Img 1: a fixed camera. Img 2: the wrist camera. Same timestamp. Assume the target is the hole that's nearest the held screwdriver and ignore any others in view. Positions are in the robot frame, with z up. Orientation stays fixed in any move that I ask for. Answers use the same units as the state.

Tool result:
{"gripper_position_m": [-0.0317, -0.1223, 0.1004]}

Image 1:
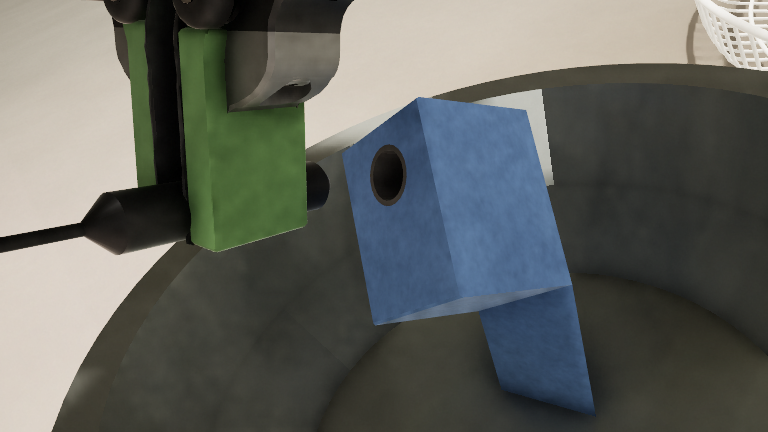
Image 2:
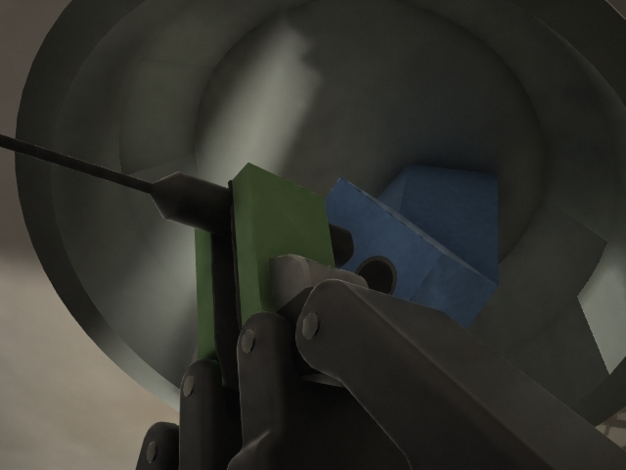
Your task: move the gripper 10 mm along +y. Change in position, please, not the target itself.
[0.0000, 0.0100, 0.0000]
